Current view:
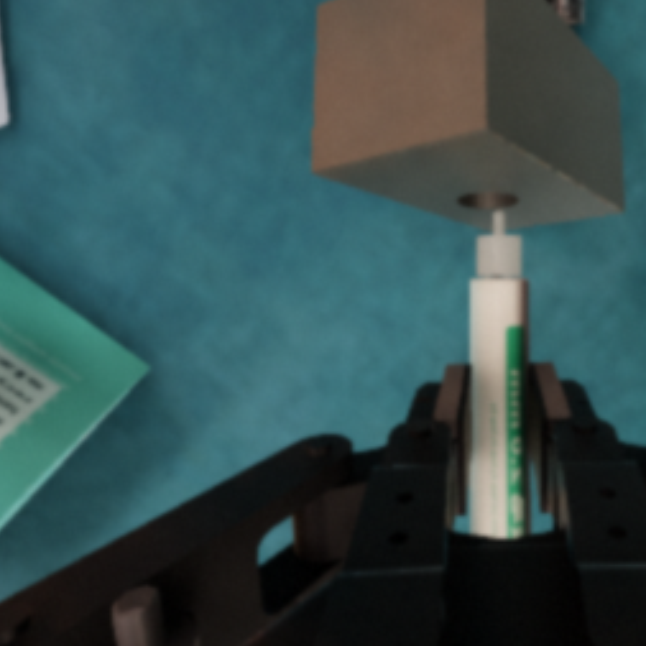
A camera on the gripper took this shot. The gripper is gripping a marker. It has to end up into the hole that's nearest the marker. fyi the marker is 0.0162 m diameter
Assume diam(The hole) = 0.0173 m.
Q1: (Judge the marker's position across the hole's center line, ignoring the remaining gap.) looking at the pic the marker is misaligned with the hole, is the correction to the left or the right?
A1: to the left
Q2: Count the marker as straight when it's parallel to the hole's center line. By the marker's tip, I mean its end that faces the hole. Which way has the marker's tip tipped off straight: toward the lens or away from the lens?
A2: Toward the lens, by 6°.
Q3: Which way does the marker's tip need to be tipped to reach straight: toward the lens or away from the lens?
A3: Away from the lens, by 6°.
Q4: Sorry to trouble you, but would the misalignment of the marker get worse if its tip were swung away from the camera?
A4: No
